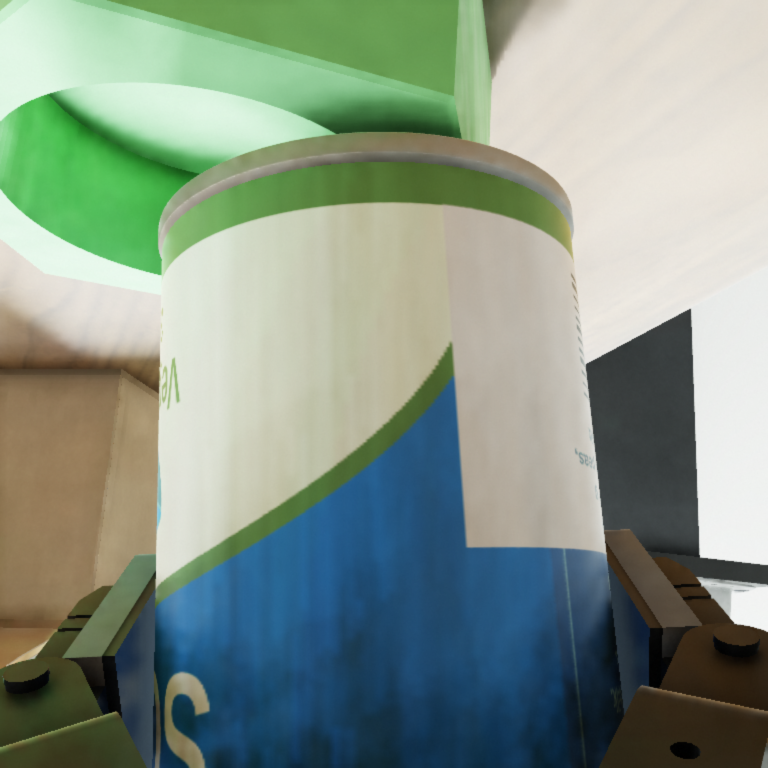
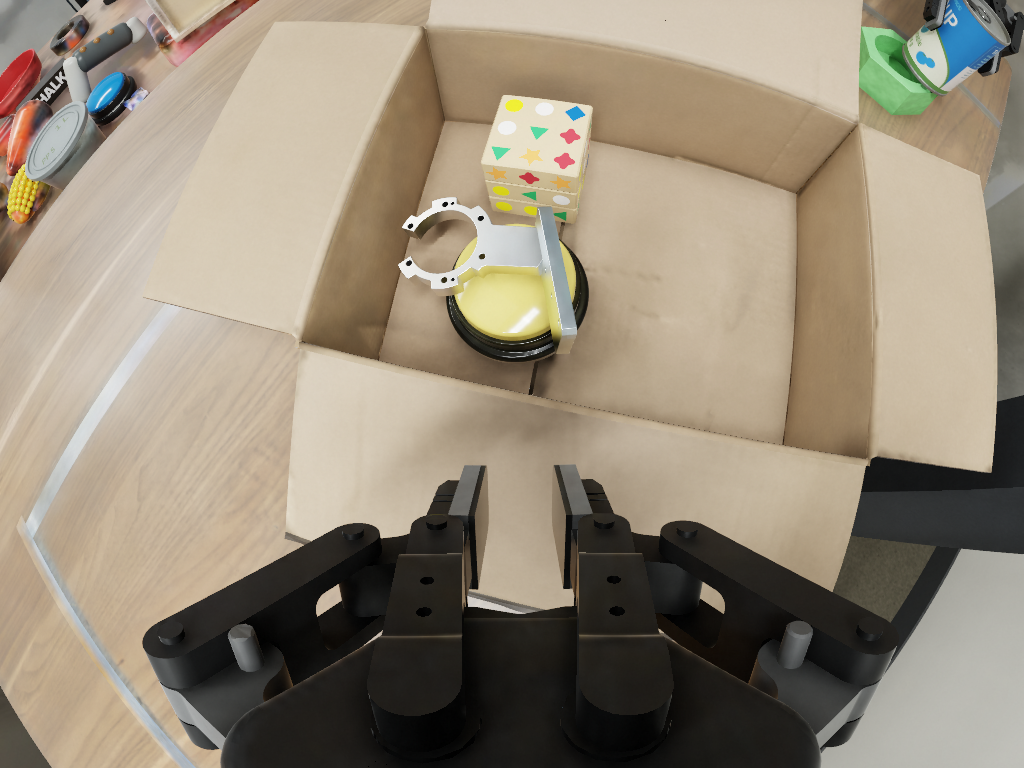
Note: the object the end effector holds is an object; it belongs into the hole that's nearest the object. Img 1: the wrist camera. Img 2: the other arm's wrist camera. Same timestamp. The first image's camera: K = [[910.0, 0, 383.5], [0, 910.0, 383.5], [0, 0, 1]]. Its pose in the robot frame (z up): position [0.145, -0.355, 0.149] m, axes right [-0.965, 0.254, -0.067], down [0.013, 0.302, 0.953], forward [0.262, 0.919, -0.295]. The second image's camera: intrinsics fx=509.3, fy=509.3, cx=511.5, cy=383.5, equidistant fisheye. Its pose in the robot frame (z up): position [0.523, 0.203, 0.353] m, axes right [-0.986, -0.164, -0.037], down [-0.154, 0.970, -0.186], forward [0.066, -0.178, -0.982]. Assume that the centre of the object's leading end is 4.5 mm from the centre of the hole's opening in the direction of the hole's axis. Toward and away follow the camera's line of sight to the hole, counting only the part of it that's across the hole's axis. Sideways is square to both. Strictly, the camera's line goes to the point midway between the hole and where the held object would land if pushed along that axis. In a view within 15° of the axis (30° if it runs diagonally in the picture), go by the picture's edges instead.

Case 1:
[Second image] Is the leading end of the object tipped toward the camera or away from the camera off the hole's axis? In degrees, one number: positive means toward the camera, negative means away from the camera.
+0.8

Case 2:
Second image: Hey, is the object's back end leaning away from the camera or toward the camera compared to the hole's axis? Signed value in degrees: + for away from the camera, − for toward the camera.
+0.8

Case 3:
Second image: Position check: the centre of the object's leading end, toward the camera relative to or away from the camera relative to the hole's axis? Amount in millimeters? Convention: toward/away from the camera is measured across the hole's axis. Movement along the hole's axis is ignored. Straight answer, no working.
Away, 11 mm

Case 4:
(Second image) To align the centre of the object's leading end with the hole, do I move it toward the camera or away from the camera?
Toward

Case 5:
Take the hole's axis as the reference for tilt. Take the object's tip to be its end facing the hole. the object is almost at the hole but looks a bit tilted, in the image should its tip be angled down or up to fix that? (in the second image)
its tip should be angled down.
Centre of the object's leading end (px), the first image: (366, 238)
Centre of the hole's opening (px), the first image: (203, 206)
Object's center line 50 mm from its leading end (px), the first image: (381, 548)
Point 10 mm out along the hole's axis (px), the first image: (195, 261)
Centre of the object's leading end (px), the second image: (925, 69)
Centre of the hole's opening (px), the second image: (901, 58)
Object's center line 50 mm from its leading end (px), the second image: (954, 43)
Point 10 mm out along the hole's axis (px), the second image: (906, 52)
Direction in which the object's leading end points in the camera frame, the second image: [-0.05, 0.11, 0.99]
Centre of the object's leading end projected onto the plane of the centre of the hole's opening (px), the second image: (923, 72)
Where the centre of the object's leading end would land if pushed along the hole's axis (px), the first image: (368, 214)
